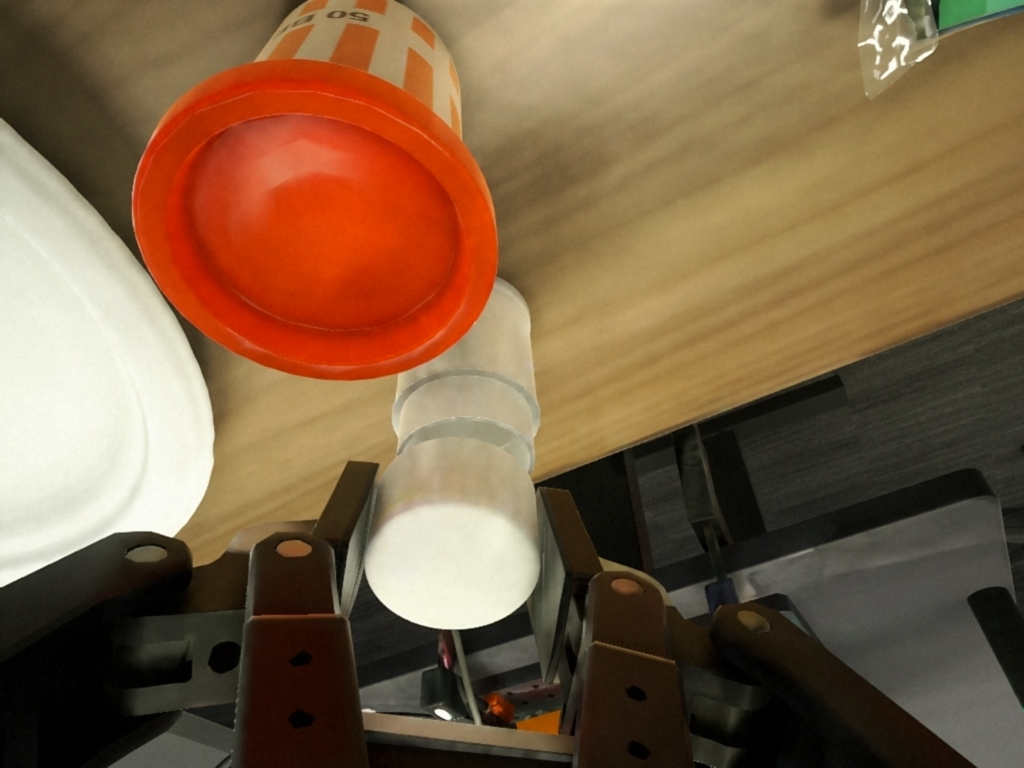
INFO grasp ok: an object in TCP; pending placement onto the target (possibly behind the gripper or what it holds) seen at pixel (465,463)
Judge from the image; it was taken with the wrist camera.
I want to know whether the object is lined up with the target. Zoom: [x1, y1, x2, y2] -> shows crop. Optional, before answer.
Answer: [280, 350, 590, 660]
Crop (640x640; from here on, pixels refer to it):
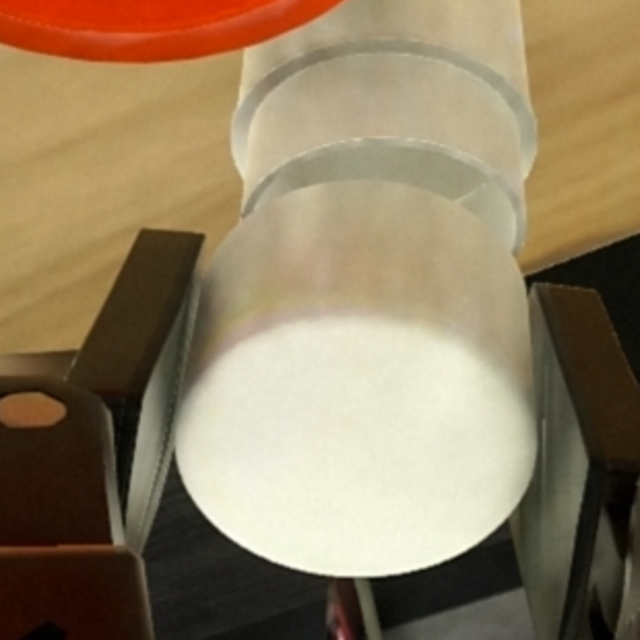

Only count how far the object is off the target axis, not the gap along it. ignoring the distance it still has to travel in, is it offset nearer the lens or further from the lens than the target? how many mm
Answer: further from the lens, 1.5 mm

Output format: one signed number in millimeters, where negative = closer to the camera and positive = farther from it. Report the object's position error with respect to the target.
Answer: 1.5

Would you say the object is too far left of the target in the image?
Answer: Yes

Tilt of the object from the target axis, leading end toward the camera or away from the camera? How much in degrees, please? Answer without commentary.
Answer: away, 15.0 degrees

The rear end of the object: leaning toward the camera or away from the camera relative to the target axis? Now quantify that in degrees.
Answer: toward, 15.0 degrees
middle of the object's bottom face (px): x=364, y=312
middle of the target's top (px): x=383, y=234
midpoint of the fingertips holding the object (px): x=356, y=345
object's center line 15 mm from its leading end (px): x=357, y=420
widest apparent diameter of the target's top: 287 px
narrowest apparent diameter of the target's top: 179 px
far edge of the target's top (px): x=380, y=318
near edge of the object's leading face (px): x=368, y=177
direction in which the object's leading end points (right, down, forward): [-0.03, -0.51, 0.86]
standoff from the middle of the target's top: 8.7 mm
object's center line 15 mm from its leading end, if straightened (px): x=360, y=447
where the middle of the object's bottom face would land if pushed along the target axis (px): x=366, y=243
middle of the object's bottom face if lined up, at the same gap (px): x=382, y=304
